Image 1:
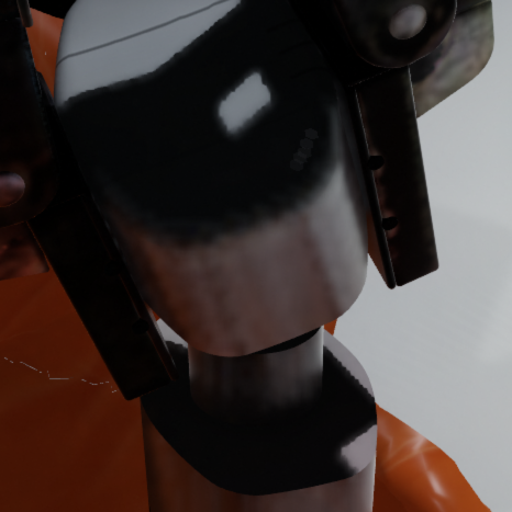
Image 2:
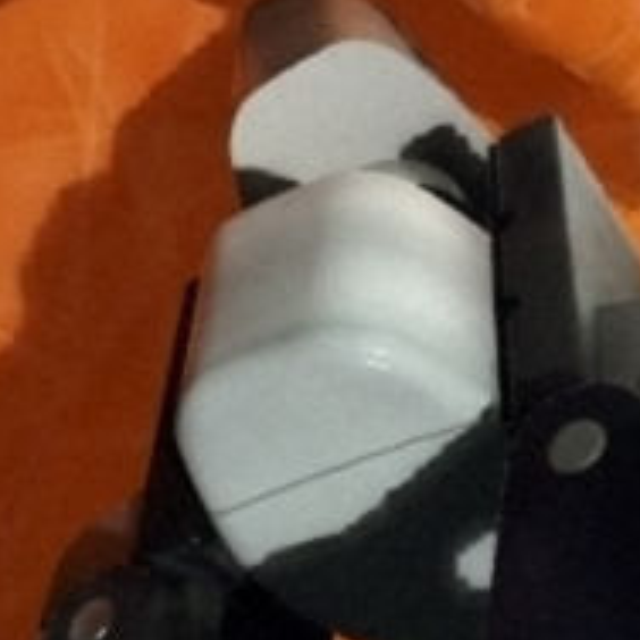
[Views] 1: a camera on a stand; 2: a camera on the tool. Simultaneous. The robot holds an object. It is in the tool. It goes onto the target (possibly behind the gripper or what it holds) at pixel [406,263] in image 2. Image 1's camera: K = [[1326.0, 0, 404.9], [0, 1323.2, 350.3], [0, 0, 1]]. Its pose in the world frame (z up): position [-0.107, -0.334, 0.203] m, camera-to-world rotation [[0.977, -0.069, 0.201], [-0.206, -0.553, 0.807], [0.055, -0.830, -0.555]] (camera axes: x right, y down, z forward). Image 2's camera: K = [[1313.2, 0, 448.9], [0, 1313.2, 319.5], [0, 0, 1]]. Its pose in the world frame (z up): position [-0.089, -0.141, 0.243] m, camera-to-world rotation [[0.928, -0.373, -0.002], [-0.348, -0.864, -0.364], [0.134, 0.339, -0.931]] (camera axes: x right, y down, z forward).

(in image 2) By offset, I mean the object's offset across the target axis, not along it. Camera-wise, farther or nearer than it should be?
Farther
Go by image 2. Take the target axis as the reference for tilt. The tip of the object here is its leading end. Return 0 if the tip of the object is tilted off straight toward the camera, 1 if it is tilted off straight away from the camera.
0
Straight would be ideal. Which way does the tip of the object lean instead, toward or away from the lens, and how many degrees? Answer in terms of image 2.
Toward the lens, 21°
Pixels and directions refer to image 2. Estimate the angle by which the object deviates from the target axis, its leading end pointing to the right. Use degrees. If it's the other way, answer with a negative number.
13
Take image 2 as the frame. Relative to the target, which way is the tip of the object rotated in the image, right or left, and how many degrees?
Right, 13 degrees
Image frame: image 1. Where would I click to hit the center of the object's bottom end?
[232, 204]
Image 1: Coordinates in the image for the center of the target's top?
[255, 314]
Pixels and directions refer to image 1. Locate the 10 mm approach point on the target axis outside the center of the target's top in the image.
[254, 249]
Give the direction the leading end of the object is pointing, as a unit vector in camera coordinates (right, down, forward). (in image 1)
[0.12, 0.56, 0.82]
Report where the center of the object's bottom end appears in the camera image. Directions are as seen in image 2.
[408, 358]
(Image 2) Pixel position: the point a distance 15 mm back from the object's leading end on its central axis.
[405, 478]
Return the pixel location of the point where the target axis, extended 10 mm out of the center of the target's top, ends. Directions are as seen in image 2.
[416, 293]
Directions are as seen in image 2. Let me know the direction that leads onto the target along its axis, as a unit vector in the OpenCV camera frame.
[-0.13, -0.34, 0.93]
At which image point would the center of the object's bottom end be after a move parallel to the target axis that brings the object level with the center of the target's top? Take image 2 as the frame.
[390, 297]
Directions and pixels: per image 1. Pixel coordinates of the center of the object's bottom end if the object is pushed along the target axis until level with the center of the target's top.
[235, 328]
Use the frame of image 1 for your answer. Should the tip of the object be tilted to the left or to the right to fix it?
The tip should be tilted to the left.
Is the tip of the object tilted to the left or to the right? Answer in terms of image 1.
The tip is tilted to the right.
